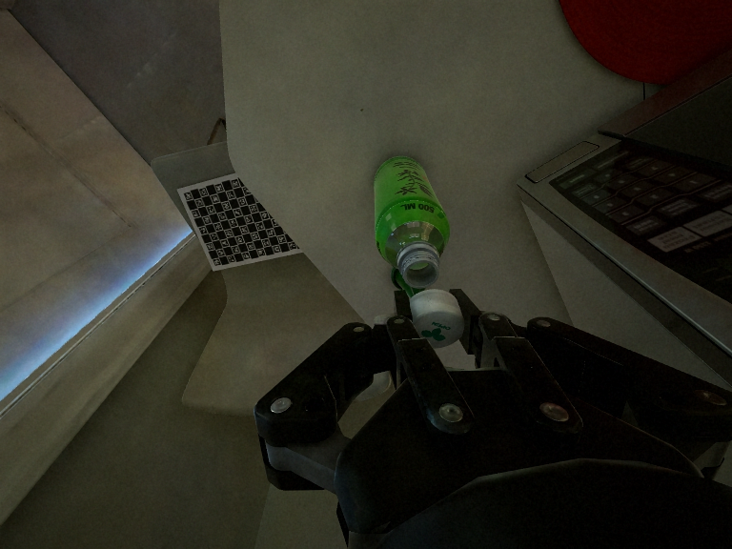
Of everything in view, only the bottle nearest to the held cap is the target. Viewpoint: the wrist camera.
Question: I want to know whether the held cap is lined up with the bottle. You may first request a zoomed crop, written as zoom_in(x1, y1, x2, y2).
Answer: zoom_in(370, 200, 520, 350)
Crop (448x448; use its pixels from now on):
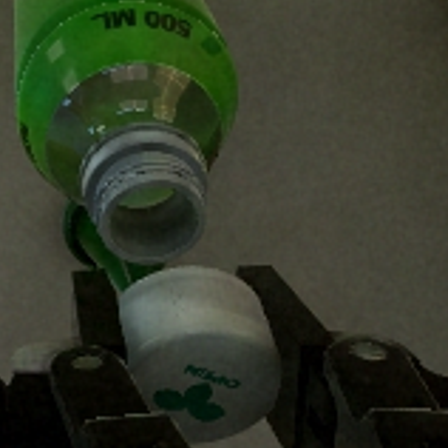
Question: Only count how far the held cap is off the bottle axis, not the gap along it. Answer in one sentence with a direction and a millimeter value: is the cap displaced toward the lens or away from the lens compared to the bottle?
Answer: It is displaced 8.6 mm toward the lens.
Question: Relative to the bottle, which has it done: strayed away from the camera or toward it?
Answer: toward
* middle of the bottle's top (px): (153, 224)
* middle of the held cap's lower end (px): (182, 324)
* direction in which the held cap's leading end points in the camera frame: [0.02, -0.59, 0.81]
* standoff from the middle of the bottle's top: 43.2 mm
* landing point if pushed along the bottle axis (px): (151, 194)
